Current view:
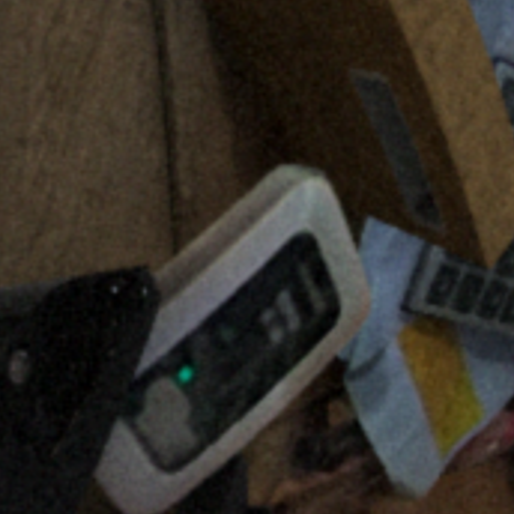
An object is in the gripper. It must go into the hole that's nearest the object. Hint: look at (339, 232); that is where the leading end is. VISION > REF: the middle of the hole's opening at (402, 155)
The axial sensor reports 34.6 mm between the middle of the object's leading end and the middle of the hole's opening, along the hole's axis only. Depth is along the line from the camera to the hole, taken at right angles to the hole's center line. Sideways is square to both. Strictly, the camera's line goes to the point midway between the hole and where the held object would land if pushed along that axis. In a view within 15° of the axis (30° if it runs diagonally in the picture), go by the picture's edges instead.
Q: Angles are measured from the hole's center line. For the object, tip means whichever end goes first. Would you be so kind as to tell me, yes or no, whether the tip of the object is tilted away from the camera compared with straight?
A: Yes

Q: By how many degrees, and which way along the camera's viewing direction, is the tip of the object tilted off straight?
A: 8° away from the camera

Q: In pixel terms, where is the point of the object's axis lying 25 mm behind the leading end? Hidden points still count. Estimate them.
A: (283, 289)

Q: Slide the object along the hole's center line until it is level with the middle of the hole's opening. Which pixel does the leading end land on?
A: (410, 154)

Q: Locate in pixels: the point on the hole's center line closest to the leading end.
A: (331, 231)

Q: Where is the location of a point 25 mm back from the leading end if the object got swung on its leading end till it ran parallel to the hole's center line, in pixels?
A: (280, 291)
